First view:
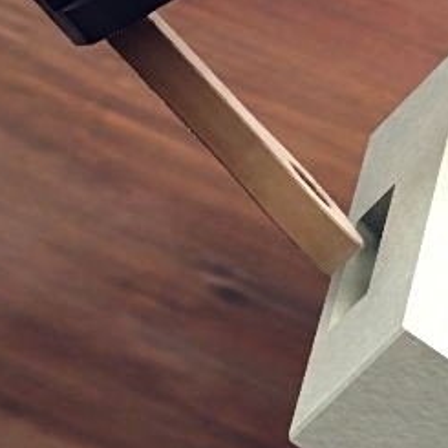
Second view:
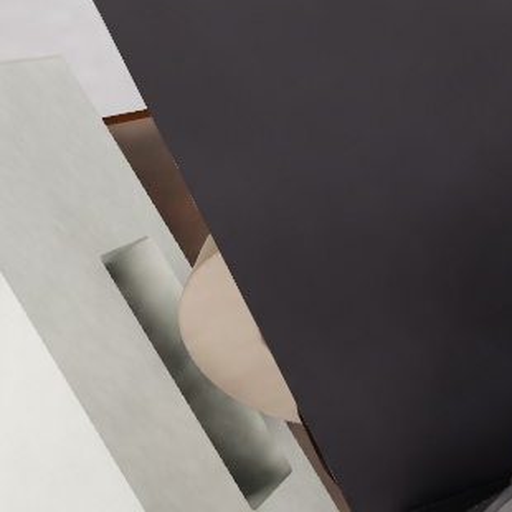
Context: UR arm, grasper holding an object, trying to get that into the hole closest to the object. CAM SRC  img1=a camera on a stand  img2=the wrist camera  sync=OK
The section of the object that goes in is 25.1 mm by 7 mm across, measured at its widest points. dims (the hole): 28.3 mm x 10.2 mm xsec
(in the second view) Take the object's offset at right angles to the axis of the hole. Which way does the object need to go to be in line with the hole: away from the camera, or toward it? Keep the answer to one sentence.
It needs to go toward the camera.
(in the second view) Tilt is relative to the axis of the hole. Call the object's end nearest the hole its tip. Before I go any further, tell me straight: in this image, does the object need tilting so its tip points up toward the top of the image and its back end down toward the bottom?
No
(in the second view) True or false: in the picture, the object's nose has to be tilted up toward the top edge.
False
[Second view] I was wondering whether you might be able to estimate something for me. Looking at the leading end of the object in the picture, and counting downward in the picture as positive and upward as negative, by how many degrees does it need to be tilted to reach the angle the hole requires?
+7°
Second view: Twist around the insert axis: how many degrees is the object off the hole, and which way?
27°, counterclockwise
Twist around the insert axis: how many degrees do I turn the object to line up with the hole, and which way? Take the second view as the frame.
27°, clockwise
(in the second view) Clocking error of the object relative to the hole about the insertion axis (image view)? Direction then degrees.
CCW 27 deg
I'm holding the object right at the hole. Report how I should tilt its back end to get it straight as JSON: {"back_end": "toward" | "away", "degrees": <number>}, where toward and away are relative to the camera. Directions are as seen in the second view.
{"back_end": "away", "degrees": 9}
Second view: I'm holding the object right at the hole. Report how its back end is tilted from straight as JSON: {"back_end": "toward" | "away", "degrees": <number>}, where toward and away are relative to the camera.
{"back_end": "toward", "degrees": 9}
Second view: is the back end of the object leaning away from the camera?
no
